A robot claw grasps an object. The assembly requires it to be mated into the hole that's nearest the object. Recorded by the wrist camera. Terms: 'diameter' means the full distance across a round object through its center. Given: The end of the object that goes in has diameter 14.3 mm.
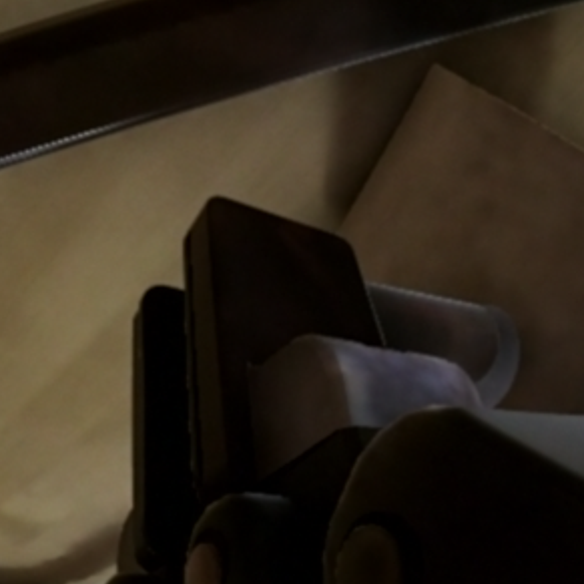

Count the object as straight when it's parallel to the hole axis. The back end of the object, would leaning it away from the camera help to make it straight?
Yes

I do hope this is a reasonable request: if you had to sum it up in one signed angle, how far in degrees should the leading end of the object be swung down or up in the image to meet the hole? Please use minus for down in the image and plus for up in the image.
-5°

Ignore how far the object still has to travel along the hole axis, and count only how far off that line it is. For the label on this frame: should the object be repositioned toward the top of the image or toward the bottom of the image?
Bottom

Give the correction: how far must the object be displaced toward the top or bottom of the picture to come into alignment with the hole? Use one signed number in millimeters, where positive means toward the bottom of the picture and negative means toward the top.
+2.4 mm
